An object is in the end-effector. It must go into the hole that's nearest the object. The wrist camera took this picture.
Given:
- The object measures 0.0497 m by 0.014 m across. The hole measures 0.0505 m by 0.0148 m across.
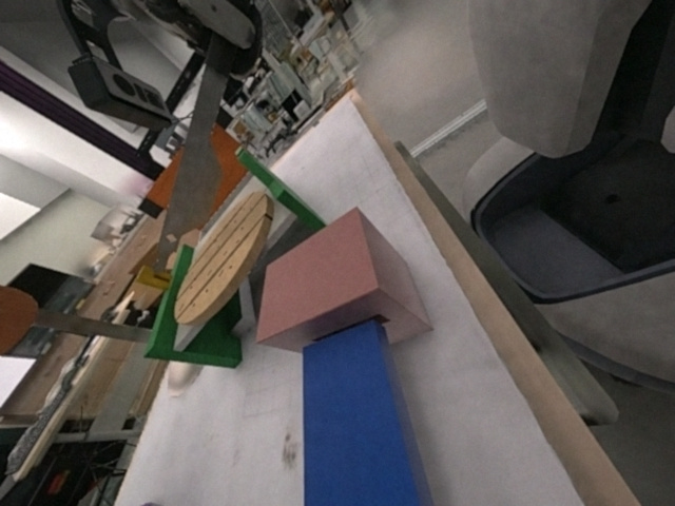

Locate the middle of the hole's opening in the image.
(349, 331)

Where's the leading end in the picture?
(342, 337)

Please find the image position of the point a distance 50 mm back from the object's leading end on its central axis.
(357, 455)

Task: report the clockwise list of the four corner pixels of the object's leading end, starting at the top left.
(302, 347), (373, 319), (385, 326), (316, 351)

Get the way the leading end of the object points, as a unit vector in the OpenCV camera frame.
[-0.12, -0.74, 0.66]

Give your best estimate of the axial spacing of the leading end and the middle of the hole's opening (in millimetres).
4.3 mm

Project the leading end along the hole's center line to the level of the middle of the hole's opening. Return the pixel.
(341, 329)

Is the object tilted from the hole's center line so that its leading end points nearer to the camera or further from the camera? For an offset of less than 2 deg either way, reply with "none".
none

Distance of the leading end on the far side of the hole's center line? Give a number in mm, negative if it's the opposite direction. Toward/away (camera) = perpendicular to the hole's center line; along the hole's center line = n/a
-3.8

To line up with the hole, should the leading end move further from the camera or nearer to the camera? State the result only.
further

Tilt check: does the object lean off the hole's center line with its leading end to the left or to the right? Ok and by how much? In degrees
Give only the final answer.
left, 1 deg

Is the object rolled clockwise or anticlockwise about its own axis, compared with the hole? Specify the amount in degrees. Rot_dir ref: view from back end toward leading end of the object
clockwise, 3 deg

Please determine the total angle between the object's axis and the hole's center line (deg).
1 deg
